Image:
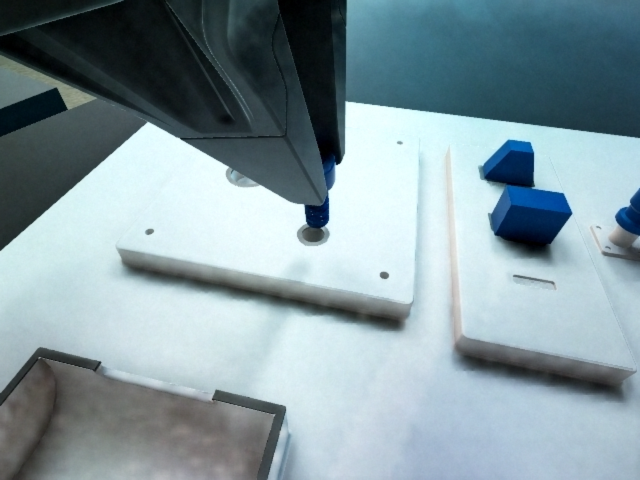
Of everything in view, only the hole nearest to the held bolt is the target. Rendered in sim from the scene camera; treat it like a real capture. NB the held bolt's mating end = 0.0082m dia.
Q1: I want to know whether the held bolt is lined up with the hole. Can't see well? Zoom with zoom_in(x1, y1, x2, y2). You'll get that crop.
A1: zoom_in(240, 190, 360, 310)
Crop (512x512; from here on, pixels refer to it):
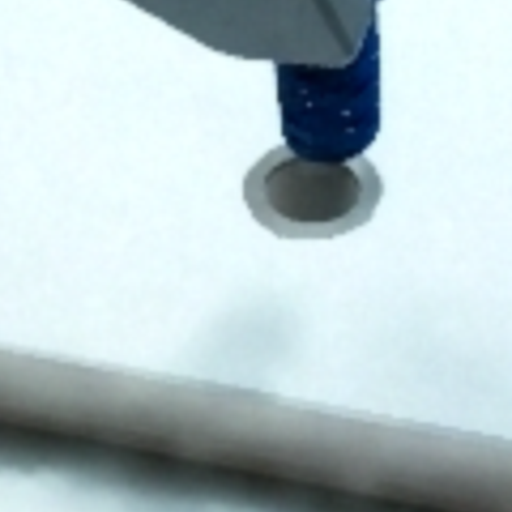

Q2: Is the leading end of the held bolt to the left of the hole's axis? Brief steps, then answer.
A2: Lower end at x=331, y=124, hole at x=312, y=188
Gap along the axis ≈ 13.7 mm
Pushed straight in, it lands at x=327, y=238
Its miss has a component of 16.8 px to the right
Scale that way ≈ 11.19 px/mm
Offset = 16.8 / 11.19 = 1.5 mm
=> No

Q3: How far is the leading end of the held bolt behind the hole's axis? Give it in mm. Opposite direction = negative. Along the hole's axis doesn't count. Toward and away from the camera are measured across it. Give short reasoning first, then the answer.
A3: Lower end at x=331, y=124, hole at x=312, y=188
Gap along the axis ≈ 13.7 mm
Pushed straight in, it lands at x=327, y=238
Its miss has a component of 49.7 px toward the viewer
Scale that way ≈ 8.06 px/mm
Offset = 49.7 / 8.06 = 6.2 mm
=> -6.2

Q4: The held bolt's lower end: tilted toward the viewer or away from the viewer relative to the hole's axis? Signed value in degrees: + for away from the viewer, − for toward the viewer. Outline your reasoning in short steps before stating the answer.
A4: Lower end at x=331, y=124
10 mm back along its center line: x=325, y=48
If it were straight, that would be at x=334, y=28
The difference has a component of 17.6 px toward the viewer
At about 8.39 px/mm, that's 17.6 / 8.39 = 2.1 mm
Its upper end leans asin(2.1 / 10) = 12° that way, so its lower end points away from the viewer
=> 12
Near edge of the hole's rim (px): x=311, y=223
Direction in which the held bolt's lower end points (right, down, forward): [0.04, 0.53, 0.85]
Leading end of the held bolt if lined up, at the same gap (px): x=314, y=73
